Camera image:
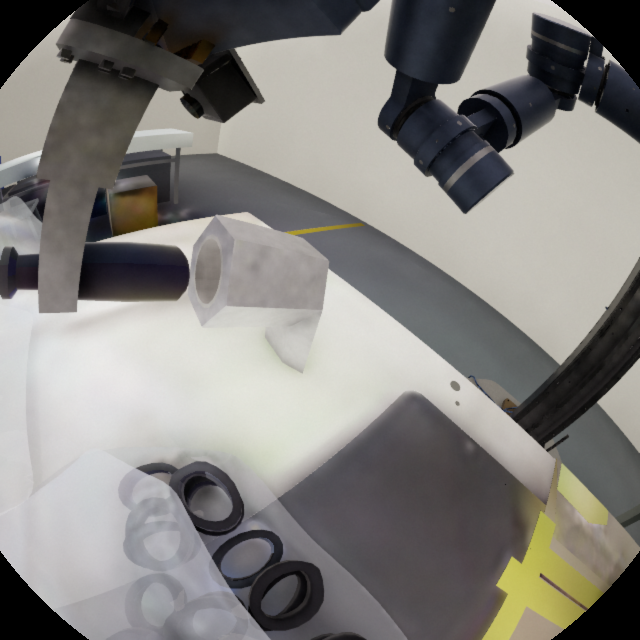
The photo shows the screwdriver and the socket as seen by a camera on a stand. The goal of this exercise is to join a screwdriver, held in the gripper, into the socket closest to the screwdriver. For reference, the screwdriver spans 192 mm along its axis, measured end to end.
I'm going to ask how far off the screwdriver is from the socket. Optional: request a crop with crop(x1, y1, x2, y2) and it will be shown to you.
crop(10, 90, 300, 380)
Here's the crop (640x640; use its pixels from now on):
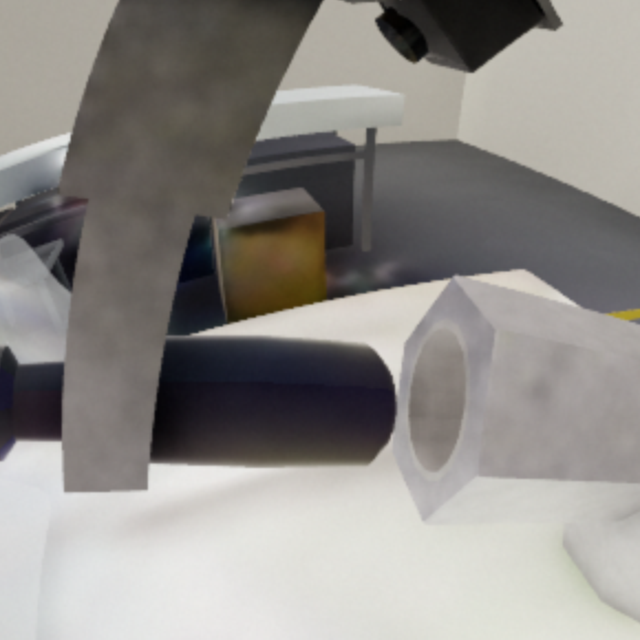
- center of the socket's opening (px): [434, 398]
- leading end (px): [378, 406]
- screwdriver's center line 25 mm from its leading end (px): [277, 403]
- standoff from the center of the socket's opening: 11 mm
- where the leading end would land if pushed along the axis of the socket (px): [421, 410]
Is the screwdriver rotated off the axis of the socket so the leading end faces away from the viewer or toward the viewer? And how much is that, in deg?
away, 6.3 degrees
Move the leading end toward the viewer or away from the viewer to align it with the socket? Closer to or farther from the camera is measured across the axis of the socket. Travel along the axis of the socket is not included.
toward
